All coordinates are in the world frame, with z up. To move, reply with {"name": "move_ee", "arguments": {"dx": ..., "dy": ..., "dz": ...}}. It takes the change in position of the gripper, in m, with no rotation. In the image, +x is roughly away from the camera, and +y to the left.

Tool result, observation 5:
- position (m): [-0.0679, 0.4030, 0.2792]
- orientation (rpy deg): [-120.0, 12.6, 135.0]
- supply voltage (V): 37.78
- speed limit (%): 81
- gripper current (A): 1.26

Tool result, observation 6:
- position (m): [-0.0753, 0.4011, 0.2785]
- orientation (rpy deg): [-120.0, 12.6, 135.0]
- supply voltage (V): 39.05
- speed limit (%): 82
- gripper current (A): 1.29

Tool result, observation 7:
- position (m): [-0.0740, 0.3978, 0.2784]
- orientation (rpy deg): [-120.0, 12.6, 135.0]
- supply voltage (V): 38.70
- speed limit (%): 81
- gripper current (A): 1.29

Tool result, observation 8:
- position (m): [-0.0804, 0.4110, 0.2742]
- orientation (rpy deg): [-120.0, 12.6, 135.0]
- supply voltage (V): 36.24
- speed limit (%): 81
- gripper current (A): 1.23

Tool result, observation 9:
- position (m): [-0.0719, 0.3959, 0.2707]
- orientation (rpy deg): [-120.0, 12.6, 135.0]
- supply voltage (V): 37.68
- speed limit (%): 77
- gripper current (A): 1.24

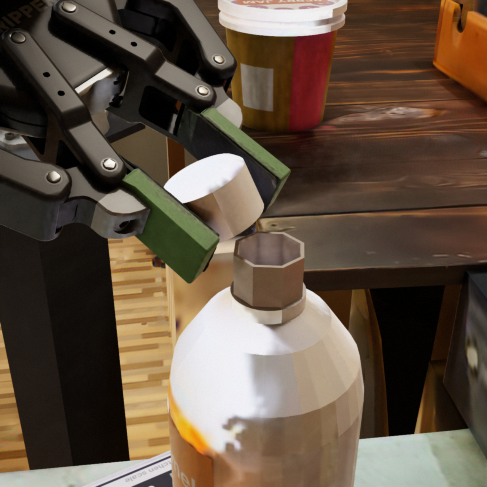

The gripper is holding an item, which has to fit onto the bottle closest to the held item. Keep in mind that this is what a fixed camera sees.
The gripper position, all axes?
[-0.0719, 0.3959, 0.2707]
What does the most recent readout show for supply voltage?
37.68 V
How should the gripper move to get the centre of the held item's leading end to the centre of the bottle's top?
{"name": "move_ee", "arguments": {"dx": -0.0080, "dy": -0.0161, "dz": -0.0083}}
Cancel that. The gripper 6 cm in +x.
{"name": "move_ee", "arguments": {"dx": 0.0600, "dy": 0.0000, "dz": 0.0000}}
